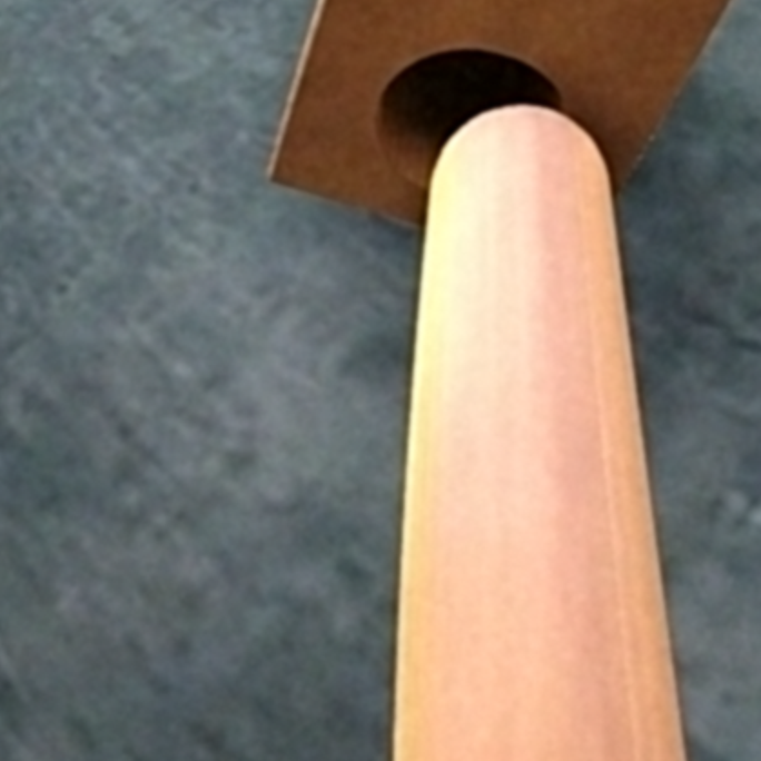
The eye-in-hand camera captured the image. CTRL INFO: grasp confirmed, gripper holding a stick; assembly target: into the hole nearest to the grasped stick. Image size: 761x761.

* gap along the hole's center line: 1.5 mm
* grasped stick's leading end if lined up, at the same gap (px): (471, 139)
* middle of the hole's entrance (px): (472, 128)
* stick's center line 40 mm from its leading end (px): (542, 560)
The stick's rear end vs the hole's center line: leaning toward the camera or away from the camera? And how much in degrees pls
toward, 1°
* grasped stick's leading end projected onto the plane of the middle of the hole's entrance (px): (518, 144)
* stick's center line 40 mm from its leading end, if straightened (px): (533, 567)
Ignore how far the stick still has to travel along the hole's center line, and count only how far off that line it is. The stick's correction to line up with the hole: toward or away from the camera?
Toward
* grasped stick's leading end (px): (519, 154)
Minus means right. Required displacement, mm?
4.2 mm
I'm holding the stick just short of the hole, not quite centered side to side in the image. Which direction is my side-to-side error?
Rightward.
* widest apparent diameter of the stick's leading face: 144 px
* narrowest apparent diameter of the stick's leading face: 112 px
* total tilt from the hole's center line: 2°
